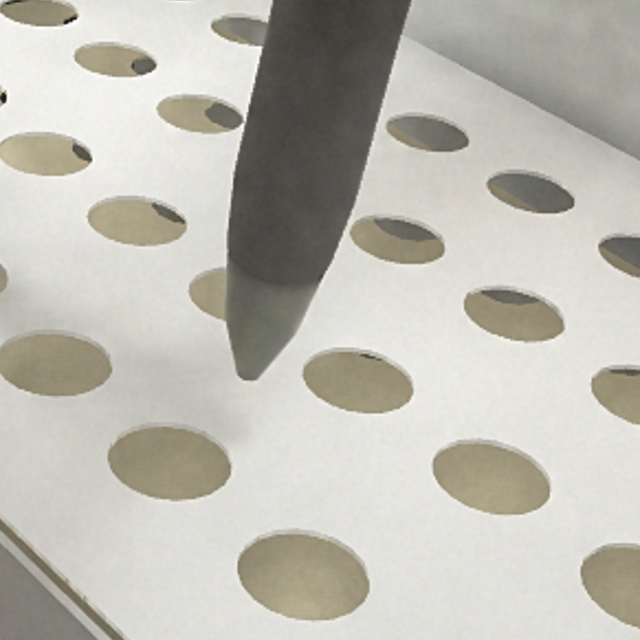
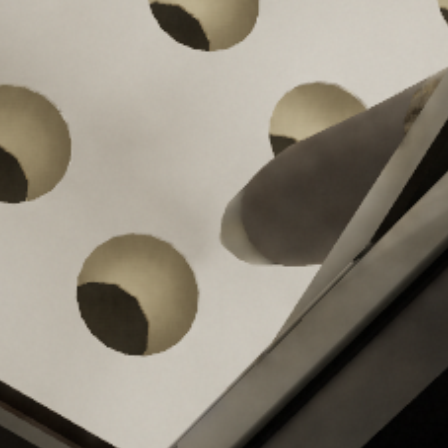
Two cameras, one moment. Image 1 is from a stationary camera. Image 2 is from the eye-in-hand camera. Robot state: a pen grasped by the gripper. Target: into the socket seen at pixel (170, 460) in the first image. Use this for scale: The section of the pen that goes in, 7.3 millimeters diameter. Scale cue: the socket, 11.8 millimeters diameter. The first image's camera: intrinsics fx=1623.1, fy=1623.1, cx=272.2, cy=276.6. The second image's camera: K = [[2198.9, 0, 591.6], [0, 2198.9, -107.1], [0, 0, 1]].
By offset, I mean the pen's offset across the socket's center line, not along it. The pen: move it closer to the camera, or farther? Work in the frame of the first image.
Closer
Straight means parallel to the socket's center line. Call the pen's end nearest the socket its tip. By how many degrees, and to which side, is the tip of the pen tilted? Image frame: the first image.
3° to the left
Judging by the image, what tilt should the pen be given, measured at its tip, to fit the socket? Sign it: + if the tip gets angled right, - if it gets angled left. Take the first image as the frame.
3°
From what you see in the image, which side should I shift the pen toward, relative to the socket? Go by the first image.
The left
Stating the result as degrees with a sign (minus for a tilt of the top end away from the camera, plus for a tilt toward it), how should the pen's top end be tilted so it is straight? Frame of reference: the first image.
-7°
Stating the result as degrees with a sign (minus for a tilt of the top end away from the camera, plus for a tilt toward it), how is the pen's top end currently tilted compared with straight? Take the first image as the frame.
+7°
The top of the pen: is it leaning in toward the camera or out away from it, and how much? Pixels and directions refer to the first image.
In toward the camera, 7 degrees
